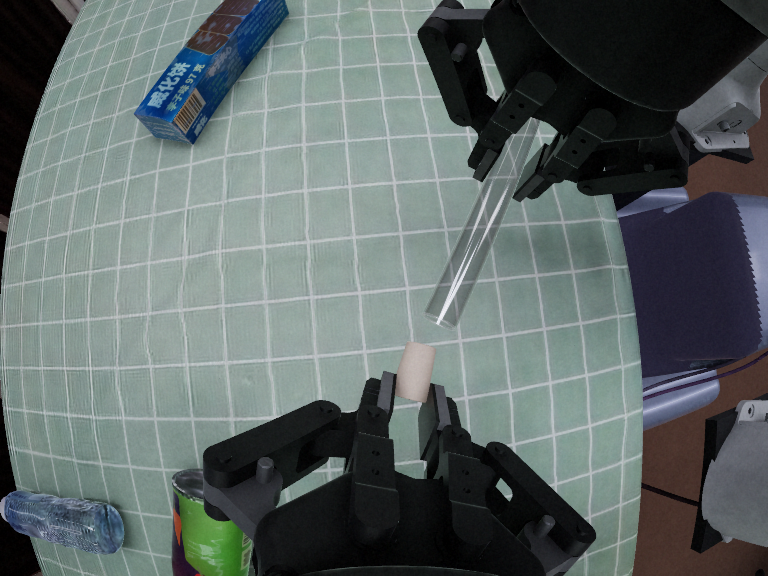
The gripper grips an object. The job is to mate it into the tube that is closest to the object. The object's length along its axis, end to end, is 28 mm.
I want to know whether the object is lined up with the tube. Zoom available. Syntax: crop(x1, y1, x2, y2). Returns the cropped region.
crop(330, 300, 480, 450)
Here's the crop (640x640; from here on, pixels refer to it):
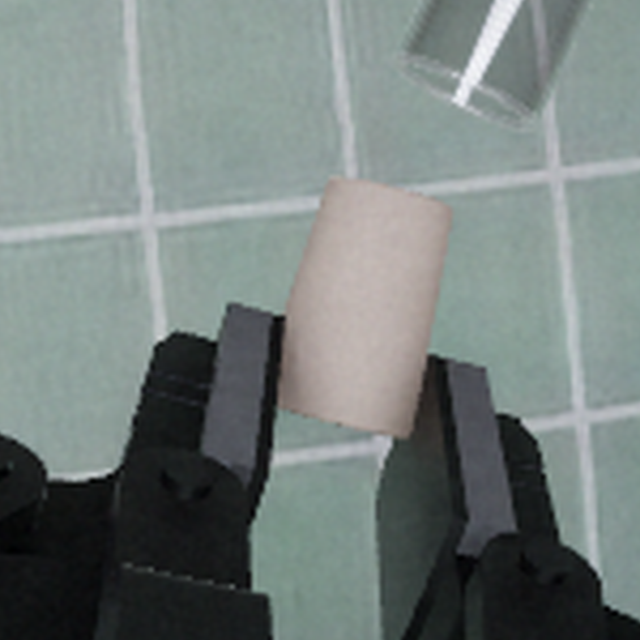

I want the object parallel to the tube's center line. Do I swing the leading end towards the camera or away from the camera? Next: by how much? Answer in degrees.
towards, 1 deg

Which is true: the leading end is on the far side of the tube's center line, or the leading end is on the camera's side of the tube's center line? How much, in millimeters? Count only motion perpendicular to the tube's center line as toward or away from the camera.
Unclear from this view: probably between 4 mm to the camera's side and 9 mm to the far side. A closer look or another angle would help.

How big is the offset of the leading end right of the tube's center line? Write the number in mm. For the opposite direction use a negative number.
-3

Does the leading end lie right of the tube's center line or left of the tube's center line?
left

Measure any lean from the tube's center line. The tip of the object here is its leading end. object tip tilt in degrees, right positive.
-11

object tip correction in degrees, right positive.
11
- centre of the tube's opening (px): (462, 97)
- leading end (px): (391, 192)
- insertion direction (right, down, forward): [0.44, -0.88, 0.18]
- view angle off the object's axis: 84 deg
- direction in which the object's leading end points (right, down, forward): [0.26, -0.94, 0.22]
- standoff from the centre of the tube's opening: 14 mm
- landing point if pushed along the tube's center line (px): (443, 85)
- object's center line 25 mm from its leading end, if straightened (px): (298, 382)
